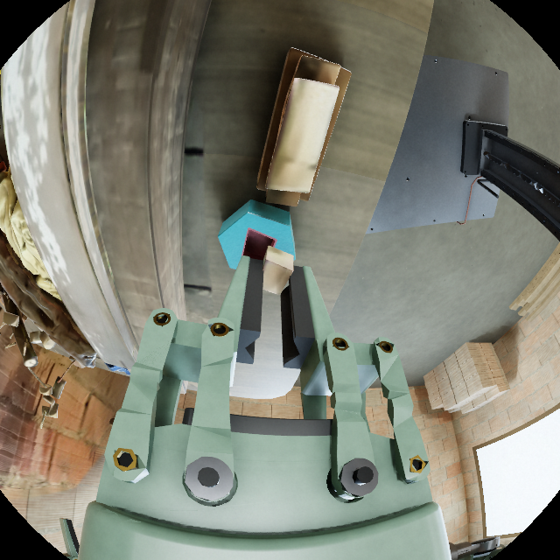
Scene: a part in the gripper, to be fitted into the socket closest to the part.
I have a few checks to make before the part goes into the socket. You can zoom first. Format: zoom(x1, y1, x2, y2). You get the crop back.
zoom(220, 210, 330, 320)
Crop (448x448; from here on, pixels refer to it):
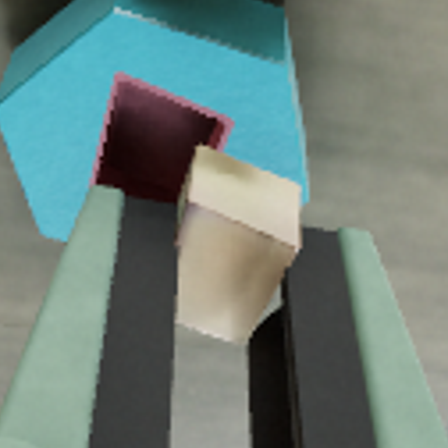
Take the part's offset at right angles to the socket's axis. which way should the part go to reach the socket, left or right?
left
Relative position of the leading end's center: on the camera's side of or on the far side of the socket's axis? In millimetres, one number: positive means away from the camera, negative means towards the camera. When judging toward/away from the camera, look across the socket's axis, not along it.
-3.4
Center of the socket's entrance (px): (153, 156)
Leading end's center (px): (224, 215)
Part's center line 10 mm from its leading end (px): (222, 268)
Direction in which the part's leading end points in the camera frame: [0.01, -0.71, 0.70]
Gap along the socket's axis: 16.2 mm
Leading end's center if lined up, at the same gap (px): (142, 227)
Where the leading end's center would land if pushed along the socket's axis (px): (228, 144)
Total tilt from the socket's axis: 2°
